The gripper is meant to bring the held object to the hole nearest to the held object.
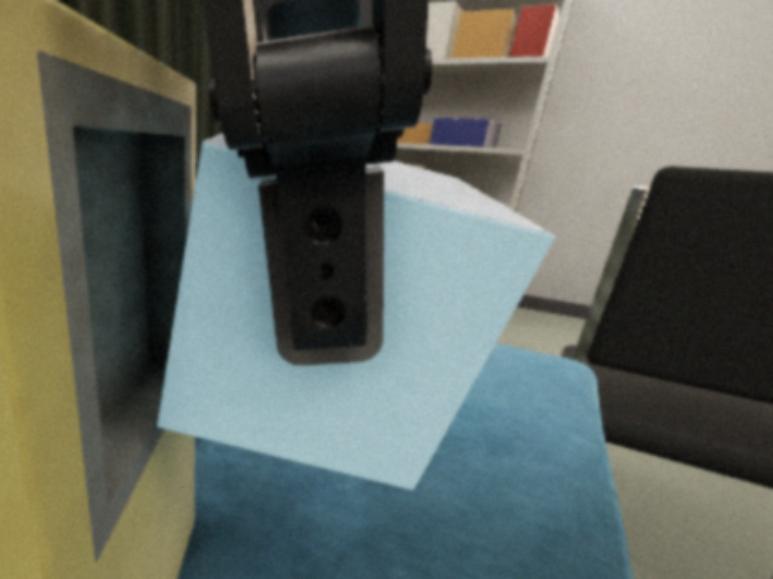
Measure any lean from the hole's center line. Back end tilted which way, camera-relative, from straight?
Away from the camera.
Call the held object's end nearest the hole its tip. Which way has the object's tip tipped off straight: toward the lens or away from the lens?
Toward the lens, by 4°.
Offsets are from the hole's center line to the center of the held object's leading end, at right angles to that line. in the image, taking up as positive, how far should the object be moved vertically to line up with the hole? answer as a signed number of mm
-10.1 mm
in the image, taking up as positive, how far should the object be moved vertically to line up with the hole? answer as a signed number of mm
-10.1 mm
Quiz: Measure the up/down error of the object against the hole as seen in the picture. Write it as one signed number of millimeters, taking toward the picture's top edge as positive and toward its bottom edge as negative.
+10.1 mm
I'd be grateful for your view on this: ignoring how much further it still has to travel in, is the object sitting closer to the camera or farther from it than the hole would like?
farther
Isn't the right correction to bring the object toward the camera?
Yes
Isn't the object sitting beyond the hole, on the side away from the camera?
Yes
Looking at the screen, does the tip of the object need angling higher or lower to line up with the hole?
Lower
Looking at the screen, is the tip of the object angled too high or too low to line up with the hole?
Too high
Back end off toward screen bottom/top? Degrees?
Toward screen bottom, 10°
